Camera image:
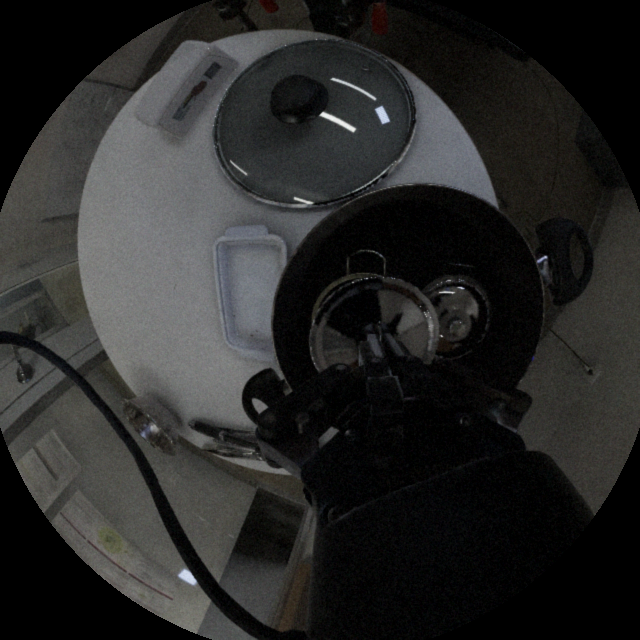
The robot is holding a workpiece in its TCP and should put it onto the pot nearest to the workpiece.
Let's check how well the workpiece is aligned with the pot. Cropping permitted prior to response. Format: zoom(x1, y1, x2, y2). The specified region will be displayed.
zoom(260, 210, 490, 440)
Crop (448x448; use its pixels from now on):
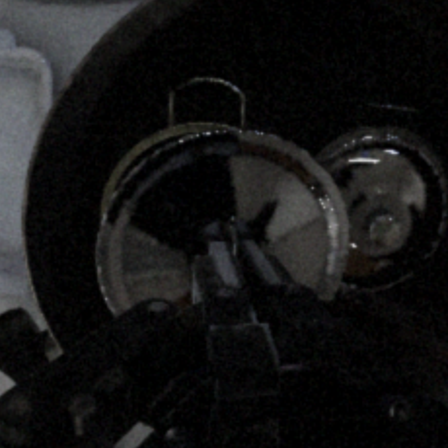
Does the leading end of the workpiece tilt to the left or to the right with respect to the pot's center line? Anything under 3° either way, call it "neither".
Left
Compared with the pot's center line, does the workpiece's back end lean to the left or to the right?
Right
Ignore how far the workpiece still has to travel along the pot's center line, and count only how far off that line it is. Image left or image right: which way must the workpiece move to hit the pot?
Image left
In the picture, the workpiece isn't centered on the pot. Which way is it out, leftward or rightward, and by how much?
Rightward, 11 mm
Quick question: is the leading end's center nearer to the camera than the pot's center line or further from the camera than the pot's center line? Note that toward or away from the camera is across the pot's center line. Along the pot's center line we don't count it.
Nearer
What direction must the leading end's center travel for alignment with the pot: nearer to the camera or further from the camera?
Further
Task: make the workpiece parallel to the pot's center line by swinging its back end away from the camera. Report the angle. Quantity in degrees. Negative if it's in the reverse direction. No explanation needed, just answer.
3
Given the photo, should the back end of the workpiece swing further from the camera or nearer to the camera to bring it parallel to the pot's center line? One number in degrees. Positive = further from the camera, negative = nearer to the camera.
3
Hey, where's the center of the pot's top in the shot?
[202, 225]
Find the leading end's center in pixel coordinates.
[227, 258]
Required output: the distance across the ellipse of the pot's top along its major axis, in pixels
205
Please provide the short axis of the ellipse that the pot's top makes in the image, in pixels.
187
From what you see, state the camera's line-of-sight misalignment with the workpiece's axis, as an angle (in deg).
28
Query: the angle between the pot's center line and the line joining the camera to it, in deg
25
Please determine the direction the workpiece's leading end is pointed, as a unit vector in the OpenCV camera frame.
[0.05, -0.34, 0.94]
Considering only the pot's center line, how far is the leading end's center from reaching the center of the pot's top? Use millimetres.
41 mm
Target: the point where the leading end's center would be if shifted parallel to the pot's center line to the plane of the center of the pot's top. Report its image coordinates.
[225, 214]
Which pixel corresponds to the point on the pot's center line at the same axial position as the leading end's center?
[199, 270]
